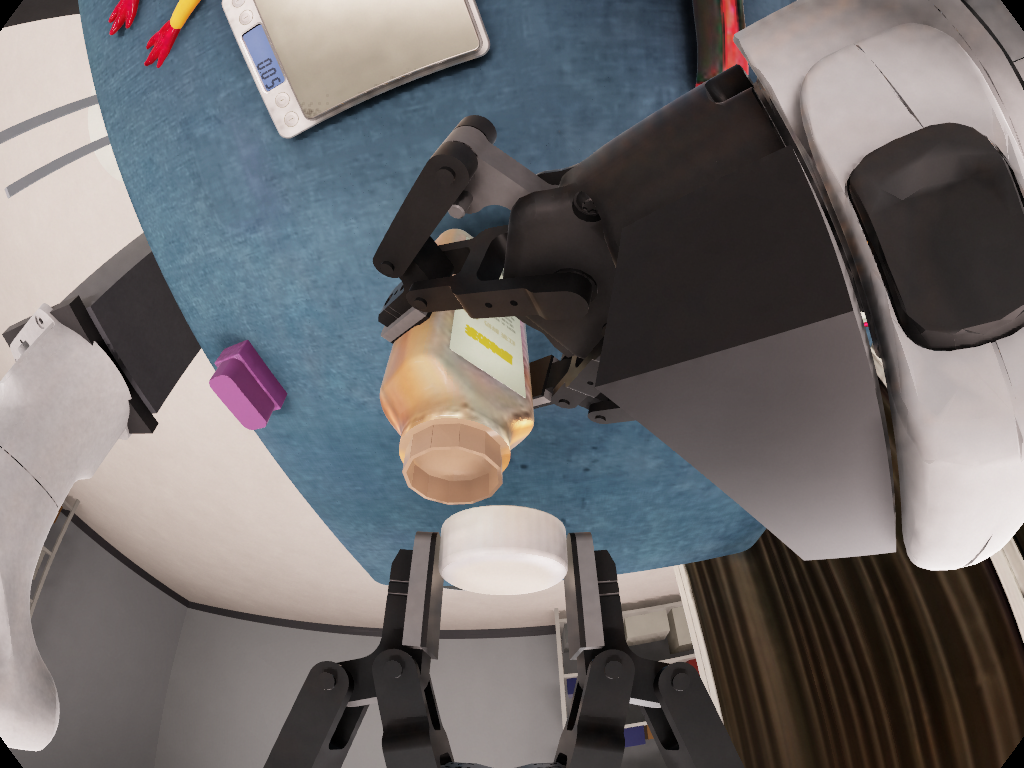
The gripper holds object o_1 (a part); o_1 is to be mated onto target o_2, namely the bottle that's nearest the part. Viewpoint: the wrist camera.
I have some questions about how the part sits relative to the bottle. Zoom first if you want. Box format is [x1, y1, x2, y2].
[320, 310, 670, 660]
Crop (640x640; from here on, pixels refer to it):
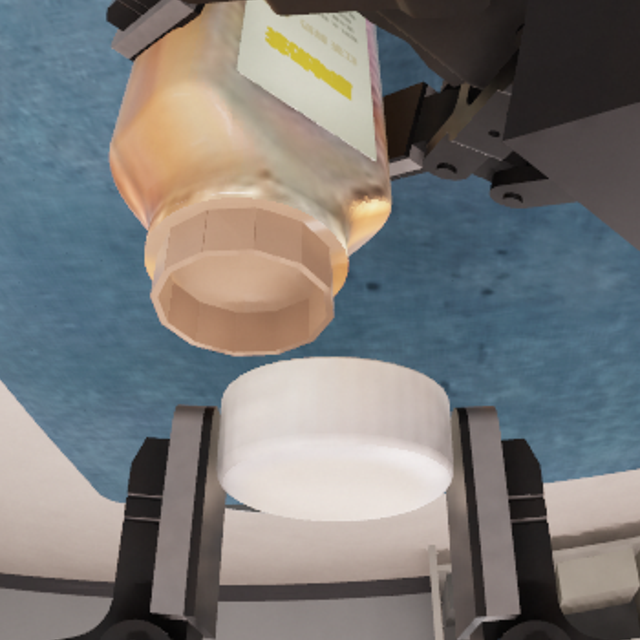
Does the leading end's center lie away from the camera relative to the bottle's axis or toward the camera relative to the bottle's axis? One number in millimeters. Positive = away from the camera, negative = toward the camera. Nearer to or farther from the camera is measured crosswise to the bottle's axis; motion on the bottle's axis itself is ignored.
2.2
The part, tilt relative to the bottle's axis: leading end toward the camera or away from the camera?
Toward
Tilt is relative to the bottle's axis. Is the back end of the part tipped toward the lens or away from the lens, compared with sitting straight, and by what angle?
Away from the lens, 2°
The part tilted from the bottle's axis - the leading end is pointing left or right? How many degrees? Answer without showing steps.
Right, 1°
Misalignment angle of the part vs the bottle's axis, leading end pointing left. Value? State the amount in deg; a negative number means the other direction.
-1
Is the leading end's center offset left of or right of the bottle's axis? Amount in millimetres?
Right, 17.6 mm
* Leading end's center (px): (334, 409)
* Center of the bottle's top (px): (242, 308)
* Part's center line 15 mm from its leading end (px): (335, 486)
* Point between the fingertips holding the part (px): (335, 456)
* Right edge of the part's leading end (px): (447, 410)
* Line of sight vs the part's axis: 65°
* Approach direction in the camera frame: [-0.03, -0.67, 0.74]
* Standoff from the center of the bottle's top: 20.1 mm
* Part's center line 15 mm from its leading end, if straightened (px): (336, 485)
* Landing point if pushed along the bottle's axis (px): (333, 318)
